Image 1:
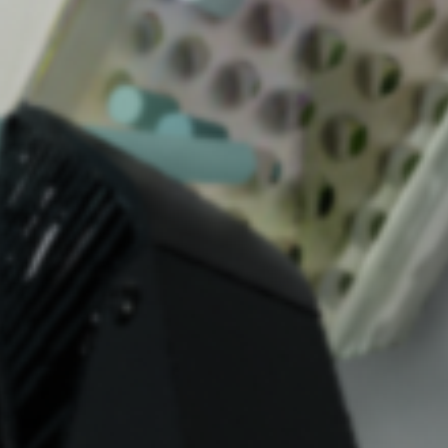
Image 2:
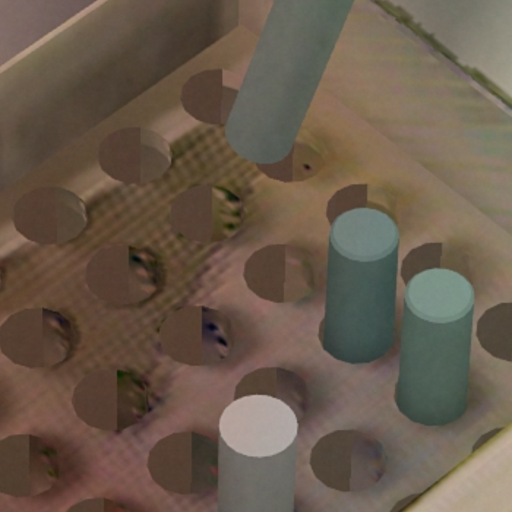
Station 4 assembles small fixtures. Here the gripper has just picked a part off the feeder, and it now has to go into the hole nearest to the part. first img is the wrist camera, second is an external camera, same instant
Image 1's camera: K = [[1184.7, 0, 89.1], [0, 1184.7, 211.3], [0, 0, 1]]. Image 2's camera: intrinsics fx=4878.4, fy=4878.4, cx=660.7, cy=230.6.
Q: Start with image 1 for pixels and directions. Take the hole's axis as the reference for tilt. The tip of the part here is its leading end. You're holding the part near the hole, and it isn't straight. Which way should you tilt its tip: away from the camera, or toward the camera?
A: away
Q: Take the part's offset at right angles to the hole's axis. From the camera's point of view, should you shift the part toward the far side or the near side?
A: The far side
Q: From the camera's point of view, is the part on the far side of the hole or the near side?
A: The near side
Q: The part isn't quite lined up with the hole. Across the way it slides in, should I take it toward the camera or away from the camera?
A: away
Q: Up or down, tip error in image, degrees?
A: Up 5°
